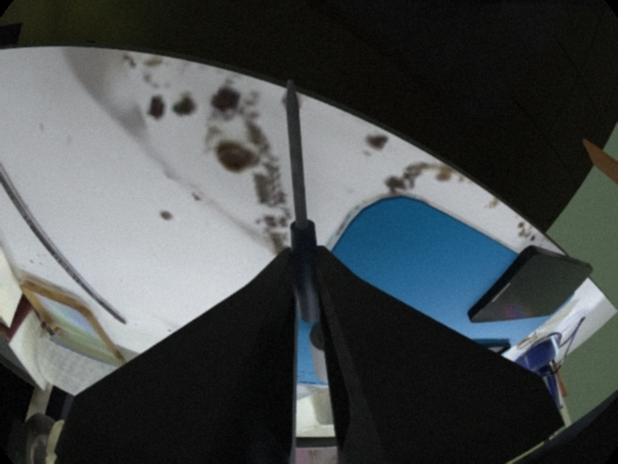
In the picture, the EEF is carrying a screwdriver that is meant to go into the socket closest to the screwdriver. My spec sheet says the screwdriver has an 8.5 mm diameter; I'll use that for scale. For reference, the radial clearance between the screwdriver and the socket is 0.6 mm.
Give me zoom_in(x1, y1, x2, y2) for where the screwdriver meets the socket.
zoom_in(260, 260, 360, 360)
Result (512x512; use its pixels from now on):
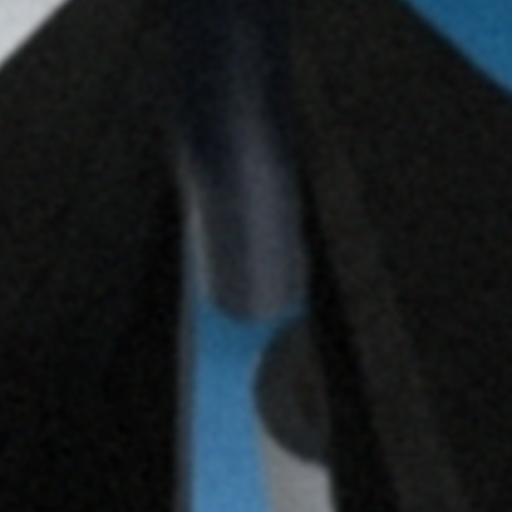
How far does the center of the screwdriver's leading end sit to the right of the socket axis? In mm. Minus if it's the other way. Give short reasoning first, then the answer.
Leading end at [255, 286], socket at [349, 383]
Gap along the axis ≈ 11.0 mm
Pushed straight in, it lands at [263, 351]
Its miss has a component of 83.3 px to the left
Scale that way ≈ 11.54 px/mm
Offset = 83.3 / 11.54 = 7.2 mm
=> -7.2
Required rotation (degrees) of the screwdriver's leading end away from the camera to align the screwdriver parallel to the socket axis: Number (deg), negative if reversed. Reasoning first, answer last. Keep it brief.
If it were straight, the screwdriver would be seen about 32° from end-on
It's seen about 33° from end-on
Its back end leans 33 - 32 = 1° further from the camera, so its leading end points nearer to the camera
=> 1
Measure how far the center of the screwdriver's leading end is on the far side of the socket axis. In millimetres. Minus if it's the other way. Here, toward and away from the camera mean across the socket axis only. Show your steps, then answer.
Leading end at [255, 286], socket at [349, 383]
Gap along the axis ≈ 11.0 mm
Pushed straight in, it lands at [263, 351]
Its miss has a component of 38.9 px further from the camera
Scale that way ≈ 10.04 px/mm
Offset = 38.9 / 10.04 = 3.9 mm
=> 3.9
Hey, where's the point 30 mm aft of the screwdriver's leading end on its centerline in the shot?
[233, 30]
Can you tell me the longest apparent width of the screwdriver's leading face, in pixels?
106 px
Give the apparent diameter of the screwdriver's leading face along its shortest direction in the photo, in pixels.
88 px
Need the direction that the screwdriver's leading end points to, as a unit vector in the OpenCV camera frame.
[0.05, 0.78, 0.62]
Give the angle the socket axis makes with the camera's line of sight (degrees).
27°
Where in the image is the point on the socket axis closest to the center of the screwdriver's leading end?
[348, 320]
